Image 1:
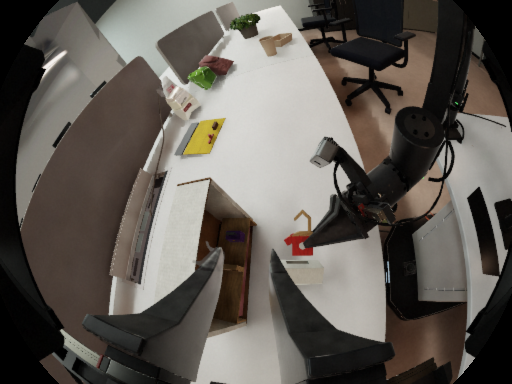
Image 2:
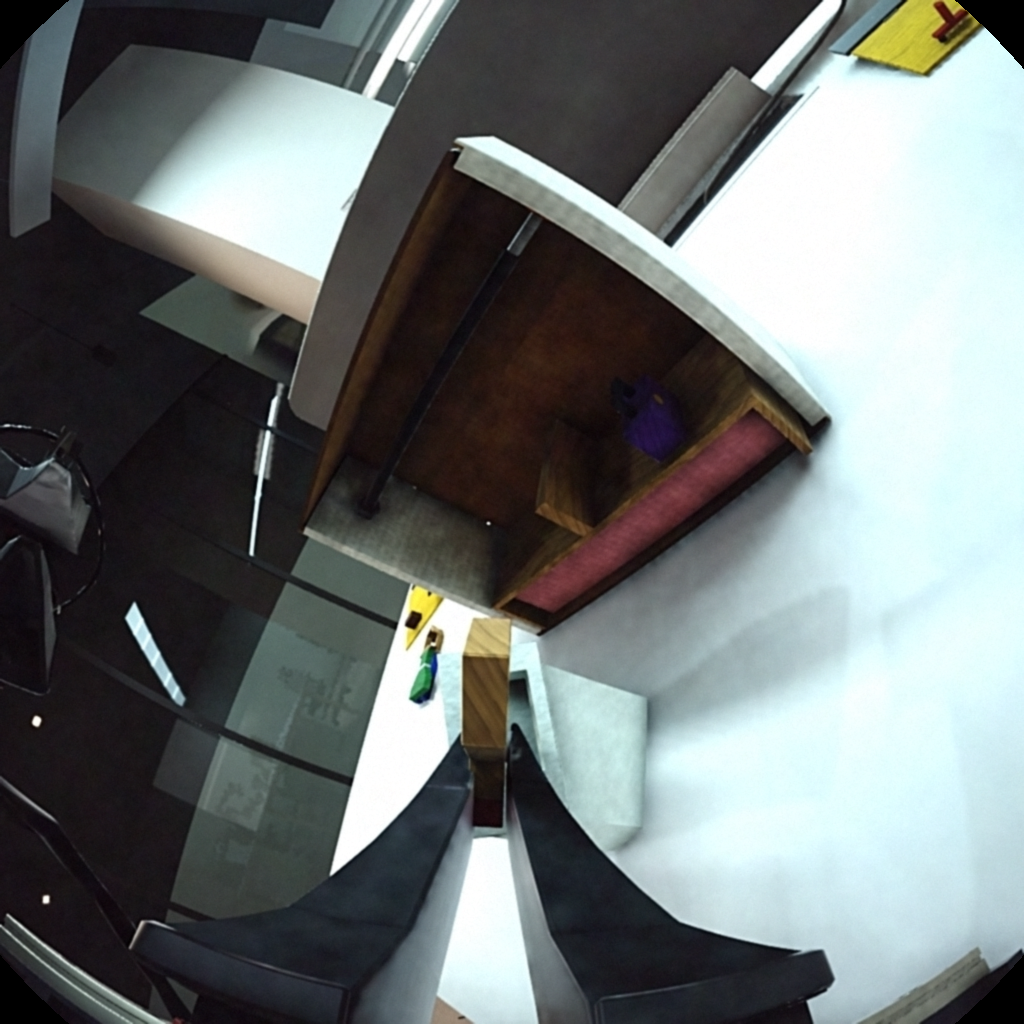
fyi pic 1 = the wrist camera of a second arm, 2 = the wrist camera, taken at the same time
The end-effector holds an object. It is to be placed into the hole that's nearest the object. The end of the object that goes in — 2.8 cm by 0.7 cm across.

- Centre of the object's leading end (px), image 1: x=302, y=255
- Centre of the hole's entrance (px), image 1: x=297, y=262
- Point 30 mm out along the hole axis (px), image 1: x=299, y=242
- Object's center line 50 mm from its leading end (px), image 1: x=302, y=218
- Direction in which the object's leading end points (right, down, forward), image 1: [0.04, 1.00, -0.01]
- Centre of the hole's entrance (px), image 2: x=518, y=721
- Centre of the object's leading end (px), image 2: x=493, y=735
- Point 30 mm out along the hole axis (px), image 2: x=522, y=705
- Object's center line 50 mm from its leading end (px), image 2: x=488, y=680
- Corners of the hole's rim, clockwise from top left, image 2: x=492, y=674, x=526, y=668, x=545, y=769, x=508, y=776
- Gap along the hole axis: 13.8 mm
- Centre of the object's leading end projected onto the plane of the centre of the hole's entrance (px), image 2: x=494, y=739
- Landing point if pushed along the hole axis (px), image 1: x=301, y=264
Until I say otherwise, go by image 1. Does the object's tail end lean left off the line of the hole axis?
Yes
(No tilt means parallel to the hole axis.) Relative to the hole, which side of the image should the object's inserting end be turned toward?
Left
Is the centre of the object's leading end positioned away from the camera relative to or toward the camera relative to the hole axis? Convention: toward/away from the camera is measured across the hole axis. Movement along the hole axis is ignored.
Toward
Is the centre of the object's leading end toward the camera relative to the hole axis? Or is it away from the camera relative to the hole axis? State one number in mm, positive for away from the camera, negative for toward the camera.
-6.7
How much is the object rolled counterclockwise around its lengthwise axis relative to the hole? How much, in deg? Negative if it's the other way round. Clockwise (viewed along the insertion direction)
-12
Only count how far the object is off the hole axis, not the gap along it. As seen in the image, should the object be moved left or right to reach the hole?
Left
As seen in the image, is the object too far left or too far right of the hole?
Too far right
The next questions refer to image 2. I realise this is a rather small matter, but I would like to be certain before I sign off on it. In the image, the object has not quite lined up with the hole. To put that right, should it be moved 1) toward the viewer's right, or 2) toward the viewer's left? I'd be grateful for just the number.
1
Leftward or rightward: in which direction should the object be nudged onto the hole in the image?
Rightward
